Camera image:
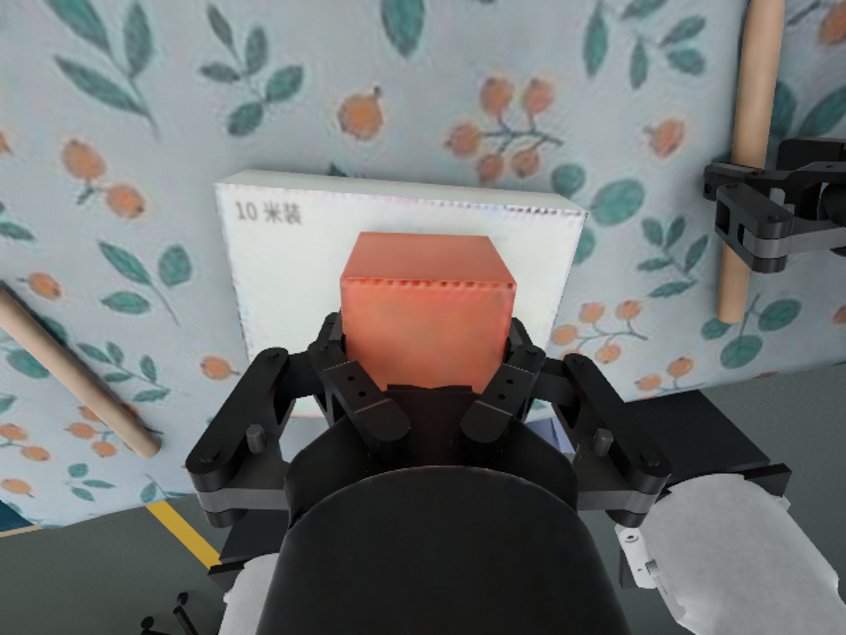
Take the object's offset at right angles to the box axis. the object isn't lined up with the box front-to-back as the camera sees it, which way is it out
forward, toward the camera
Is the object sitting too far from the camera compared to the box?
No
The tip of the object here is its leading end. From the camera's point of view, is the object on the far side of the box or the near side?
The near side
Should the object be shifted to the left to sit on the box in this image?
Yes
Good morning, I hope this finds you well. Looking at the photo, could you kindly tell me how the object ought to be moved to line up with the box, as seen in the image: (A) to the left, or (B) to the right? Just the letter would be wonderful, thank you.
A
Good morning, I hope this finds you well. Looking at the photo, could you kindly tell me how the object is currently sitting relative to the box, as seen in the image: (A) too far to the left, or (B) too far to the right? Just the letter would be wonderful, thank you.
B
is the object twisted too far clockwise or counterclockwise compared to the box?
counterclockwise
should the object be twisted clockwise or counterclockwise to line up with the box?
clockwise
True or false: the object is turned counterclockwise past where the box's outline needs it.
True
